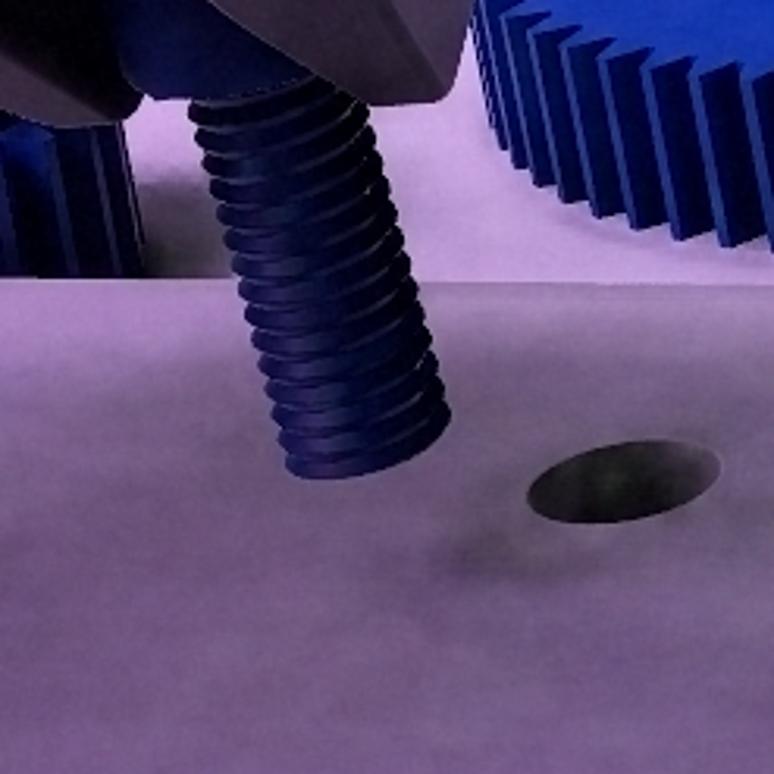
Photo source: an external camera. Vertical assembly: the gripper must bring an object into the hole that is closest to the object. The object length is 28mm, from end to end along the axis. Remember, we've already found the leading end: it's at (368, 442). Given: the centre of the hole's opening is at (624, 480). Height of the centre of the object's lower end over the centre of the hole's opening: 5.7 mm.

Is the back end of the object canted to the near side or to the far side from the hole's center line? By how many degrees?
far side, 1.8 deg
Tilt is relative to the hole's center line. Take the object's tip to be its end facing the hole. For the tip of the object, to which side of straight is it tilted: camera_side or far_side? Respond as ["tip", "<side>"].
["tip", "camera_side"]
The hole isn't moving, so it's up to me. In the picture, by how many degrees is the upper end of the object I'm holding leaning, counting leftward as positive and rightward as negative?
3.9°
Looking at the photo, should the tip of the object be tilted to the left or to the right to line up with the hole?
To the left.
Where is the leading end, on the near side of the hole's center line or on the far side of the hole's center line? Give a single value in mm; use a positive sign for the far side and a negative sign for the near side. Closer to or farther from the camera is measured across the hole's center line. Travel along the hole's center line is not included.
-3.4
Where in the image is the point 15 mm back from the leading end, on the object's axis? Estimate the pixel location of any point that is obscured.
(289, 148)
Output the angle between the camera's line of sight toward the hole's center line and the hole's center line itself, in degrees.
66.6 deg
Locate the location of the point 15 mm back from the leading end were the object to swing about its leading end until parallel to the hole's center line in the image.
(311, 147)
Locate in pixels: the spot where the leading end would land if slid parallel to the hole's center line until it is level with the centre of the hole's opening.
(389, 553)
